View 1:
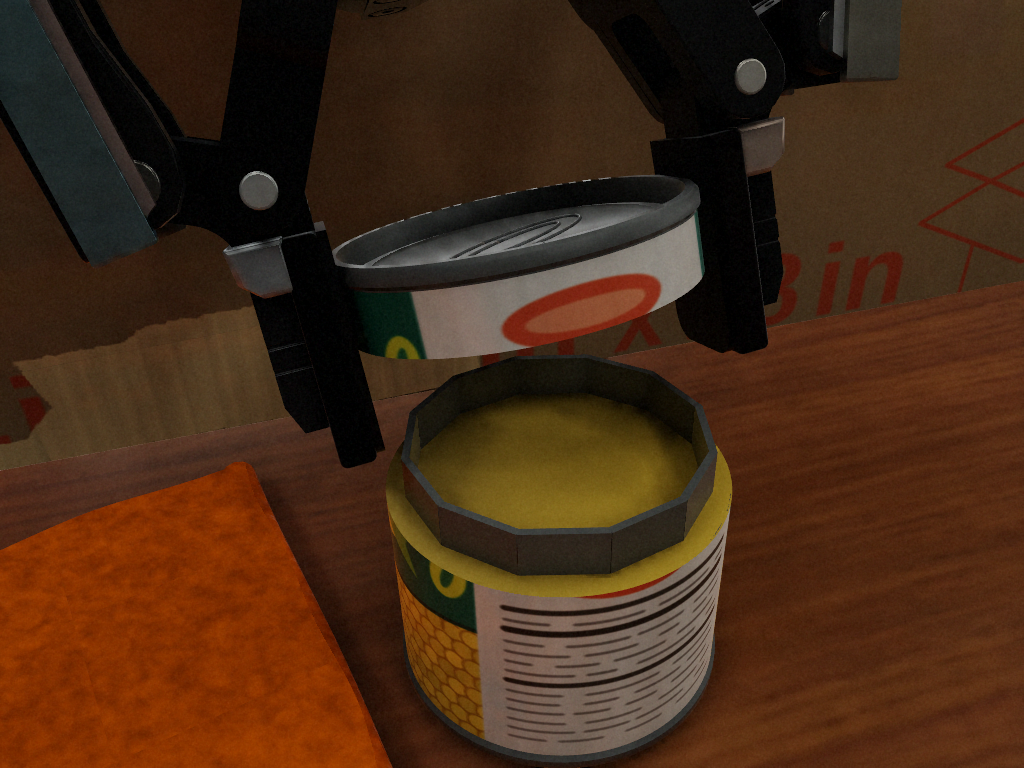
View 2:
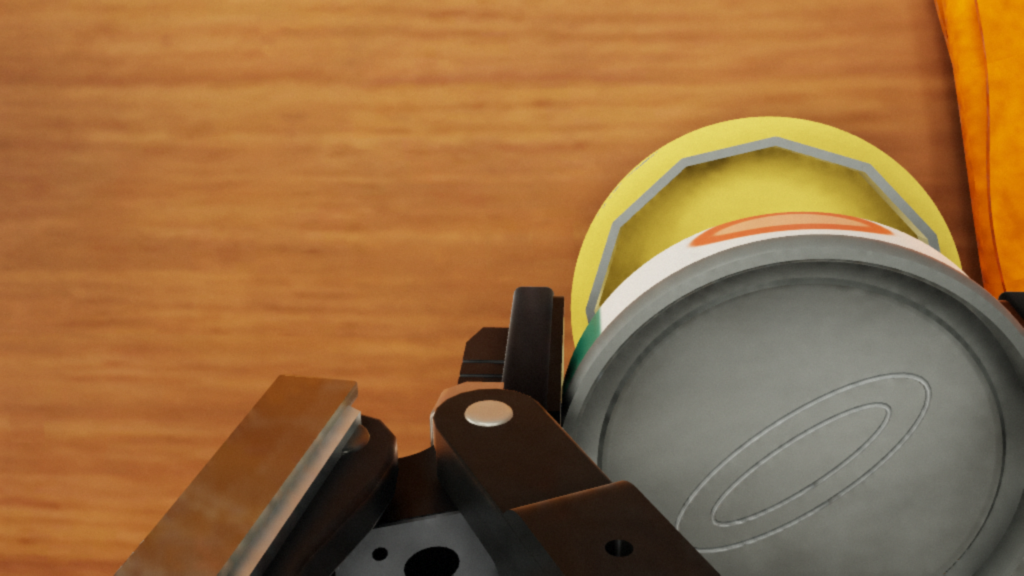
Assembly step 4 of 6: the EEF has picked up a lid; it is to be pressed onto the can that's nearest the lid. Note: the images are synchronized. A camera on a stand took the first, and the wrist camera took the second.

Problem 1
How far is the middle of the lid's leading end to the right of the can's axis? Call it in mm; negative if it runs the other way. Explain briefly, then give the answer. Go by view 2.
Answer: Leading end at x=786, y=430, can at x=766, y=319
Gap along the axis ≈ 21.4 mm
Pushed straight on, it lands at x=776, y=398
Its miss has a component of 12.0 px right
Scale that way ≈ 6.59 px/mm
Offset = 12.0 / 6.59 = 1.8 mm
So: +1.8

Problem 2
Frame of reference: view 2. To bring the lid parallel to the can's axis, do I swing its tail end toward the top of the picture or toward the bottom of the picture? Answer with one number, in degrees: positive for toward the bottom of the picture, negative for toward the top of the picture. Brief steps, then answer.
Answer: Leading end at x=786, y=430
10 mm back along its center line: x=799, y=467
If it were straight, that would be at x=791, y=448
The difference has a component of 19.0 px toward the bottom of the picture
At about 7.58 px/mm, that's 19.0 / 7.58 = 2.5 mm
Its tail end leans asin(2.5 / 10) = 14° that way, so its leading end points toward the top of the picture
So: -14

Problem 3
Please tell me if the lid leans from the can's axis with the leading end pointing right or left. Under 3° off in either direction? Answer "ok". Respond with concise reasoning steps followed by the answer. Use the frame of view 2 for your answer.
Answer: Leading end at x=786, y=430
10 mm back along its center line: x=799, y=467
If it were straight, that would be at x=791, y=448
The difference has a component of 8.0 px right
At about 7.97 px/mm, that's 8.0 / 7.97 = 1.0 mm
Its tail end leans asin(1.0 / 10) = 6° that way, so its leading end points left
So: left

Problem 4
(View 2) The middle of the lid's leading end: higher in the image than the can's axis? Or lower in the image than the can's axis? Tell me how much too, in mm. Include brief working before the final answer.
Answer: Leading end at x=786, y=430, can at x=766, y=319
Gap along the axis ≈ 21.4 mm
Pushed straight on, it lands at x=776, y=398
Its miss has a component of 79.5 px toward the bottom of the picture
Scale that way ≈ 6.36 px/mm
Offset = 79.5 / 6.36 = 12.5 mm
So: 12.5 mm lower
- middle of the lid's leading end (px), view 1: x=524, y=295
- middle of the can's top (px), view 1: x=557, y=431
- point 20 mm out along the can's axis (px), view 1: x=556, y=332
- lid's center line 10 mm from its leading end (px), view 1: x=513, y=240
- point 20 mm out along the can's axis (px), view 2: x=774, y=338
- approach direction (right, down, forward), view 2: [0.16, -0.11, 0.98]
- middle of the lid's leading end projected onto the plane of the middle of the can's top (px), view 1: x=526, y=397
